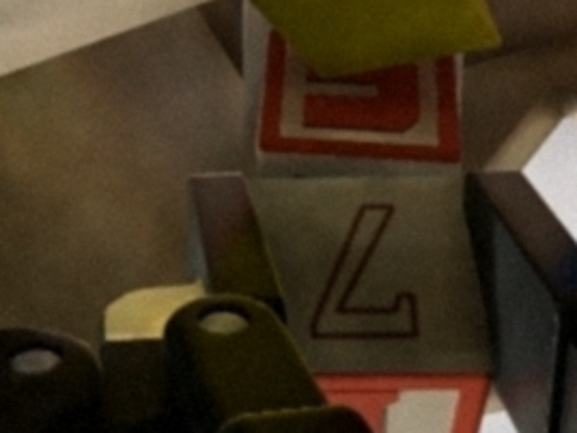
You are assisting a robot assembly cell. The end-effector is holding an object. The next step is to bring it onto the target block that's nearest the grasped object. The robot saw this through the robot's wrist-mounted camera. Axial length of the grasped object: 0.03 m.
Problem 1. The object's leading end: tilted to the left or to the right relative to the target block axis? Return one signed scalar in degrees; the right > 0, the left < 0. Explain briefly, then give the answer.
Leading end at (348, 237)
20 mm back along its center line: (357, 362)
If it were straight, that would be at (344, 349)
The difference has a component of 12.8 px to the right
At about 7.69 px/mm, that's 12.8 / 7.69 = 1.7 mm
Its rear end leans asin(1.7 / 20) = 5° that way, so its leading end points to the left
Answer: -5

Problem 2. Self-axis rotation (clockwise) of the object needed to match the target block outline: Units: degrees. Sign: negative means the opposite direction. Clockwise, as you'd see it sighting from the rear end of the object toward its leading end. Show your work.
Across its leading end, its midline runs from (242, 238) to (455, 236)
Matched to the target block, that would run from (242, 237) to (455, 237)
So it's rolled about 1° anticlockwise
Answer: 1

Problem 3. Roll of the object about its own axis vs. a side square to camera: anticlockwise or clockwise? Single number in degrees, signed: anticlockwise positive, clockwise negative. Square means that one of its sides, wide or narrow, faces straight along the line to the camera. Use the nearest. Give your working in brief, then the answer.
Across its leading end, its midline runs from (242, 238) to (455, 236)
Square to the camera, that would run from (242, 243) to (456, 231)
So it's rolled about 5° clockwise
Answer: -5

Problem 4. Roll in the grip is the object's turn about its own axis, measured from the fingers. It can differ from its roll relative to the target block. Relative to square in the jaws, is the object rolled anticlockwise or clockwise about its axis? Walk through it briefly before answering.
Across its leading end, its midline runs from (242, 238) to (455, 236)
Square in the fingers, that would run from (242, 233) to (454, 241)
So it's rolled about 5° anticlockwise
Answer: Anticlockwise

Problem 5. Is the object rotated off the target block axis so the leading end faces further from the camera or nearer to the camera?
Nearer

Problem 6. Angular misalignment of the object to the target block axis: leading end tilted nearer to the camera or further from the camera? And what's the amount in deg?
9° nearer

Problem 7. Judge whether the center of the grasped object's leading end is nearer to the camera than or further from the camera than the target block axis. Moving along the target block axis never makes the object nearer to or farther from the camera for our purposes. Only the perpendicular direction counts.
Nearer

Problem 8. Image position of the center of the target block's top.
(352, 227)

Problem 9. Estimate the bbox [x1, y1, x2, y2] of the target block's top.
[253, 149, 463, 299]

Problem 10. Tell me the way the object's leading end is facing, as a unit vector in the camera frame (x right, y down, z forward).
[0.04, -0.76, 0.65]

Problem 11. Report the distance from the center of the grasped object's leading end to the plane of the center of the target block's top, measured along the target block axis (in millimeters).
11.4

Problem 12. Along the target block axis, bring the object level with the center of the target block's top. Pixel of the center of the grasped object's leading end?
(349, 180)
